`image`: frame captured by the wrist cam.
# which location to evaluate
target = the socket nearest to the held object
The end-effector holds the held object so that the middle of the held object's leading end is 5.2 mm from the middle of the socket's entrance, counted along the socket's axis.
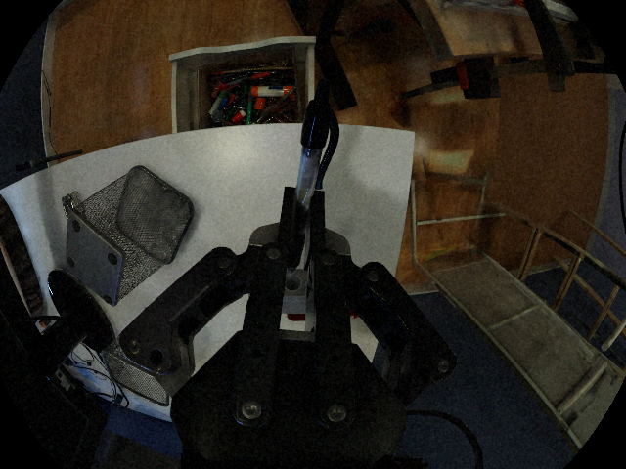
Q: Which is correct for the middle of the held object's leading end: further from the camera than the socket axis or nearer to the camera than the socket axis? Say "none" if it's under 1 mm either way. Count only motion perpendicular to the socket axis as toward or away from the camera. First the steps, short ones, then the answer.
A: Leading end at [290, 273], socket at [292, 282]
Gap along the axis ≈ 5.2 mm
Pushed straight in, it lands at [290, 276]
Its miss has a component of 5.8 px further from the camera
Scale that way ≈ 1.07 px/mm
Offset = 5.8 / 1.07 = 5.4 mm
=> Further
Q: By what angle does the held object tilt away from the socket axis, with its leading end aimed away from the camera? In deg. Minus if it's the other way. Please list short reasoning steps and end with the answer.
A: Leading end at [290, 273]
50 mm back along its center line: [296, 236]
If it were straight, that would be at [296, 235]
The difference has a component of 0.6 px nearer to the camera
At about 1.24 px/mm, that's 0.6 / 1.24 = 0.5 mm
Its tail end leans asin(0.5 / 50) = 1° that way, so its leading end points further from the camera
=> 1
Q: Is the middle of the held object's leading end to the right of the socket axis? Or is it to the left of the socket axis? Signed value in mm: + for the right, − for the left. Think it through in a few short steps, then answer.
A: Leading end at [290, 273], socket at [292, 282]
Gap along the axis ≈ 5.2 mm
Pushed straight in, it lands at [290, 276]
Its miss has a component of 2.9 px to the left
Scale that way ≈ 1.22 px/mm
Offset = 2.9 / 1.22 = 2.4 mm
=> -2.4
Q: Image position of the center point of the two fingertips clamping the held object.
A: [302, 201]
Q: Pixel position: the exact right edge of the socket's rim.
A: [300, 283]
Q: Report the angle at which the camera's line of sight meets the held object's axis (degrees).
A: 28°
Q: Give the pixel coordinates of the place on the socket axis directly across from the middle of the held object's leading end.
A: [292, 279]
